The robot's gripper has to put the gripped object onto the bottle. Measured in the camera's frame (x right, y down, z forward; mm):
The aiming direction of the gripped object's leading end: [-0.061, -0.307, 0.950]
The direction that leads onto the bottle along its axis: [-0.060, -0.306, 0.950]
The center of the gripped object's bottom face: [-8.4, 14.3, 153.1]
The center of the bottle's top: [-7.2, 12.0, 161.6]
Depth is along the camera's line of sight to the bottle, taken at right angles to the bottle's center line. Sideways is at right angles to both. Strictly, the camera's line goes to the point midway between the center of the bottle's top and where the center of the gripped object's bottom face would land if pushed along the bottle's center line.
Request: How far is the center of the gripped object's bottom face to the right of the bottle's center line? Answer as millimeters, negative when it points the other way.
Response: -1.7

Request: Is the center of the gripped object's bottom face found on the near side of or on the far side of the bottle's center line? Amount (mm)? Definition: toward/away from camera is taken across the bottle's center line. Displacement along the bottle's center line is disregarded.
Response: 0.5 mm to the near side

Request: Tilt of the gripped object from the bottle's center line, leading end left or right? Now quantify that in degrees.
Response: 0°
